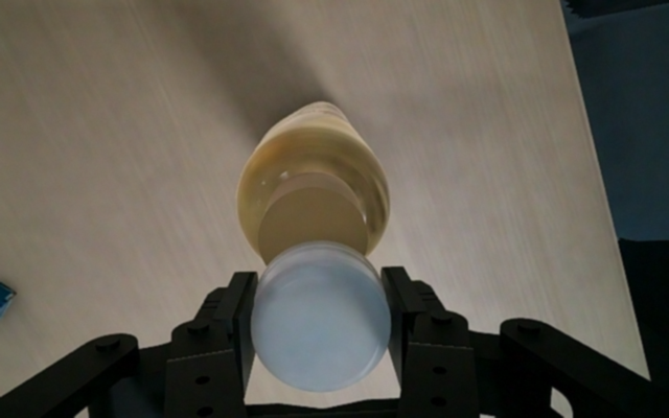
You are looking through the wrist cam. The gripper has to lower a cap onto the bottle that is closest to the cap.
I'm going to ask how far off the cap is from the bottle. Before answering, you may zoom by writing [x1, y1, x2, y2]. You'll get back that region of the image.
[180, 88, 510, 418]
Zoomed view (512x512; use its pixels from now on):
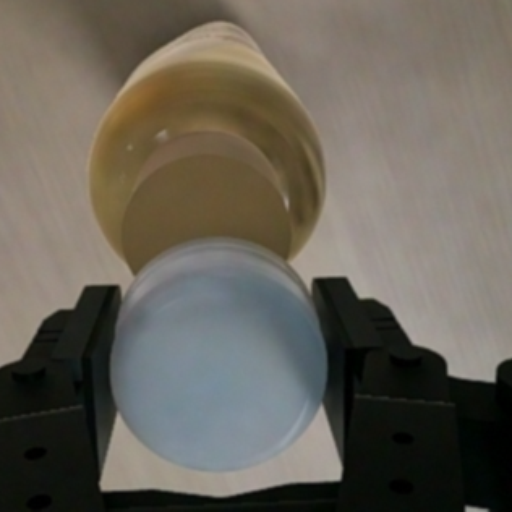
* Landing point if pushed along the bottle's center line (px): (217, 318)
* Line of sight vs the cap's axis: 22°
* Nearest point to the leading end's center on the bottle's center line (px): (206, 249)
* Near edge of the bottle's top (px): (206, 153)
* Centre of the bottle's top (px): (206, 237)
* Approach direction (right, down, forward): [-0.04, -0.27, 0.96]
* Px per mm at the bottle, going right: 4.8
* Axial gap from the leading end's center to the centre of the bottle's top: 7 mm
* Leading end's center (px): (217, 333)
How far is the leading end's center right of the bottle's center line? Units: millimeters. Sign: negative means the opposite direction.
2
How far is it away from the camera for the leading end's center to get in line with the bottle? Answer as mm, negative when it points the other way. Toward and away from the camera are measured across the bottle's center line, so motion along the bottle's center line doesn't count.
-18
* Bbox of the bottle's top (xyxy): [121, 154, 291, 314]
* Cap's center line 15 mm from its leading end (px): (219, 364)
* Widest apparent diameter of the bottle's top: 171 px
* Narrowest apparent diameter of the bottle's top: 160 px
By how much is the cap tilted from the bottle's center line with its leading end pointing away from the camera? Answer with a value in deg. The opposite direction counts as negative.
5
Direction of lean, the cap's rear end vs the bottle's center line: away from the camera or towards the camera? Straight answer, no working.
Towards
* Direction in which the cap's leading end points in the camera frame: [-0.05, -0.19, 0.98]
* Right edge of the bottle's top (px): (292, 236)
